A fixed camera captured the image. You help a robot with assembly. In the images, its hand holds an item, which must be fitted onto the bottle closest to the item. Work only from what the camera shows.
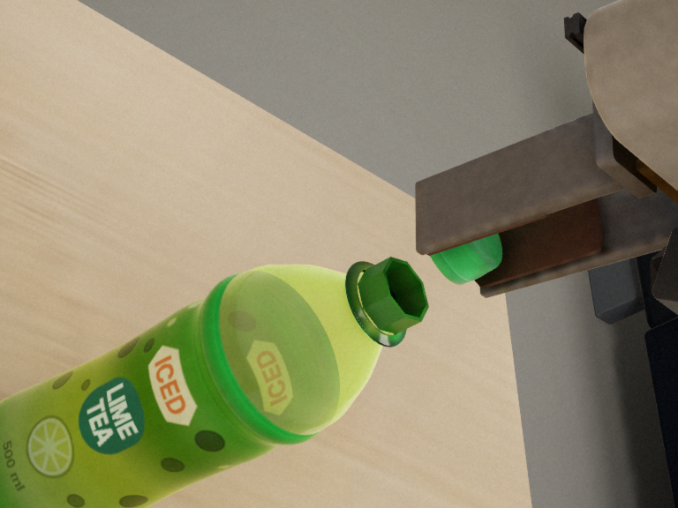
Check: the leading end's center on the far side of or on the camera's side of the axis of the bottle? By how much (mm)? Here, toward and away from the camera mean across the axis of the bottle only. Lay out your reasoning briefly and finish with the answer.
Leading end at (443, 246), bottle at (406, 288)
Gap along the axis ≈ 18.0 mm
Pushed straight on, it lands at (403, 267)
Its miss has a component of 7.3 px away from the camera
Scale that way ≈ 1.48 px/mm
Offset = 7.3 / 1.48 = 4.9 mm
Final answer: Far side, 4.9 mm

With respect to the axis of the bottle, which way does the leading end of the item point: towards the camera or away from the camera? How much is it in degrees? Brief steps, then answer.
Leading end at (443, 246)
10 mm back along its center line: (467, 234)
If it were straight, that would be at (466, 235)
The difference has a component of 1.8 px away from the camera
At about 1.42 px/mm, that's 1.8 / 1.42 = 1.3 mm
Its tail end leans asin(1.3 / 10) = 7° that way, so its leading end points towards the camera
Final answer: Towards, 7°

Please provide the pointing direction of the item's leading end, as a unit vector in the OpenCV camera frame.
[-0.80, 0.43, 0.42]

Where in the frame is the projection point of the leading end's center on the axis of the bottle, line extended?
(446, 268)
